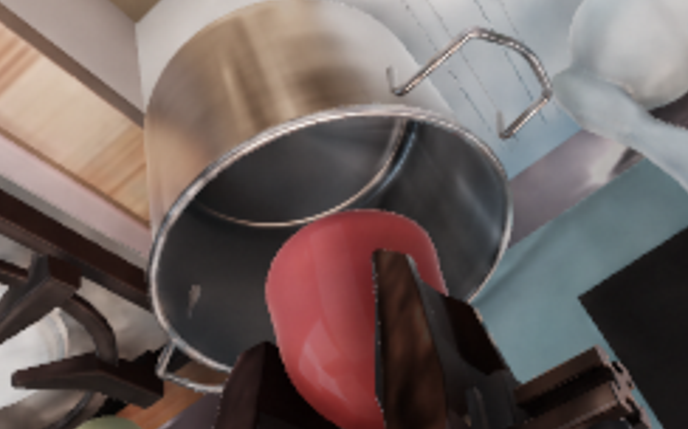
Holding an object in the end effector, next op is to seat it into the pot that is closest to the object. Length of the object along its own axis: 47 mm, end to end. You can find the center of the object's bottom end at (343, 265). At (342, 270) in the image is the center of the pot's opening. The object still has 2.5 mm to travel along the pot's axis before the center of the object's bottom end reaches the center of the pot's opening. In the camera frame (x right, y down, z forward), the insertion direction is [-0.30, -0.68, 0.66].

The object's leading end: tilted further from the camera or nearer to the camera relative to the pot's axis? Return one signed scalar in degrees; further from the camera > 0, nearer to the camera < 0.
-4
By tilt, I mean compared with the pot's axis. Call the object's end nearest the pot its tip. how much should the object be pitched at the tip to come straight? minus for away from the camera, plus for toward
-4°
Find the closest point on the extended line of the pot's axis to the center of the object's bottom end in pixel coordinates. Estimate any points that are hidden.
(345, 277)
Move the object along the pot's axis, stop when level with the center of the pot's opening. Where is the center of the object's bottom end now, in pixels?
(340, 258)
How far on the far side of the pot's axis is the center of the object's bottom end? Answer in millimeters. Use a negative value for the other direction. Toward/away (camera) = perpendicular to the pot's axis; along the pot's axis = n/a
-4
